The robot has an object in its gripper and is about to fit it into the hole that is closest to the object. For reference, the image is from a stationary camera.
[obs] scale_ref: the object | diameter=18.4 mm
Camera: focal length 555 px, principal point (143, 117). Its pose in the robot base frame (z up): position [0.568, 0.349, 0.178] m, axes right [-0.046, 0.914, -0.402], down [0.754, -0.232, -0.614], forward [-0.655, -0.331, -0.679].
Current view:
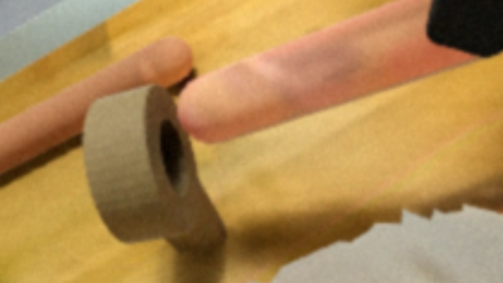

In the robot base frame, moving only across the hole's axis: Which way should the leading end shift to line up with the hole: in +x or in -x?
+x
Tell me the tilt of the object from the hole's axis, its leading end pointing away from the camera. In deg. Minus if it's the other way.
6
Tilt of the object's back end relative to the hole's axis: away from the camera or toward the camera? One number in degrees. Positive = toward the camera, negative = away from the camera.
6
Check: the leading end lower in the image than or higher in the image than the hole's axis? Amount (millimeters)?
Higher, 9 mm
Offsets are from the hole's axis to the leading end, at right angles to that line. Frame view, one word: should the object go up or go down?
down
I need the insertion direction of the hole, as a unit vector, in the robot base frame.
[0.00, -1.00, 0.00]
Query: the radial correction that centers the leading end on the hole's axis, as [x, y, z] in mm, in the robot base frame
[11.8, 0.0, -0.3]
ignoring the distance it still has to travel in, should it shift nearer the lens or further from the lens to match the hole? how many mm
nearer the lens, 7 mm
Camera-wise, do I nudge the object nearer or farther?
nearer
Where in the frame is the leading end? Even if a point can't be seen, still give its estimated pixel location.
(180, 120)
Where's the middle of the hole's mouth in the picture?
(174, 157)
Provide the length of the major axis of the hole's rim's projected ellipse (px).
79 px
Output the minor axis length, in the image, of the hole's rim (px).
23 px
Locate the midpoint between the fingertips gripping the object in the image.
(445, 27)
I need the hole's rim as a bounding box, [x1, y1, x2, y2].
[159, 119, 188, 196]
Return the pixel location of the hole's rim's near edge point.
(162, 161)
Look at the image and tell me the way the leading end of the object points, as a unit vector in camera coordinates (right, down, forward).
[-0.85, 0.31, 0.42]
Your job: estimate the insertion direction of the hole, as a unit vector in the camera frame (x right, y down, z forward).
[-0.91, 0.23, 0.33]
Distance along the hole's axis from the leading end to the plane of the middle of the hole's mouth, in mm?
2 mm
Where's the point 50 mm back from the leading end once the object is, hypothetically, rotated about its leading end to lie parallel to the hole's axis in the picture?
(376, 71)
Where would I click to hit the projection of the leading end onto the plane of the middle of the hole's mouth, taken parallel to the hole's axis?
(174, 121)
